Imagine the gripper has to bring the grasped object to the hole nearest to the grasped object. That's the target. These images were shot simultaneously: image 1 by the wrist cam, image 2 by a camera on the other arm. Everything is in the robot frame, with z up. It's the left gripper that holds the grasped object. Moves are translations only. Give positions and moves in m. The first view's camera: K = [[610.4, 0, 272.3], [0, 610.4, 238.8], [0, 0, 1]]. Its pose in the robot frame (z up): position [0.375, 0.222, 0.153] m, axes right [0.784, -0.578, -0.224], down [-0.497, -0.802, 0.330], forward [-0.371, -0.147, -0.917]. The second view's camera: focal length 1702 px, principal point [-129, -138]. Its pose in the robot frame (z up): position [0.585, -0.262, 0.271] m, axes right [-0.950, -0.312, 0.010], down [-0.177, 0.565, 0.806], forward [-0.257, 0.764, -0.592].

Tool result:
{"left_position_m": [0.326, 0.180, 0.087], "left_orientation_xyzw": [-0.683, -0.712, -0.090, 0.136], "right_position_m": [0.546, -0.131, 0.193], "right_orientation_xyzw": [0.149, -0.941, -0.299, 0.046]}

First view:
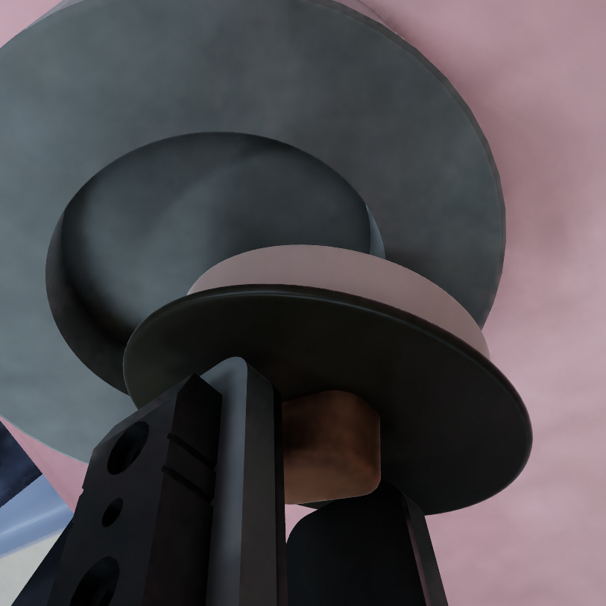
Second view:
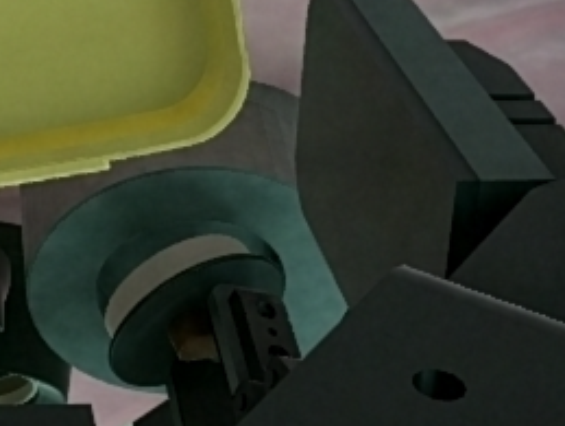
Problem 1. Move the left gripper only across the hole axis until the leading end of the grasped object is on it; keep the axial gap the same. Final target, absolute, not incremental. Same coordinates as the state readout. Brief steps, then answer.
Now at [0.326, 0.180, 0.087]
Move by [-0.012, 0.012, 0.006]
x: 0.326 - 0.012 = 0.314
y: 0.180 + 0.012 = 0.192
z: 0.087 + 0.006 = 0.093
So: [0.314, 0.192, 0.093]
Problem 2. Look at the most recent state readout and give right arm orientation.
[0.149, -0.941, -0.299, 0.046]
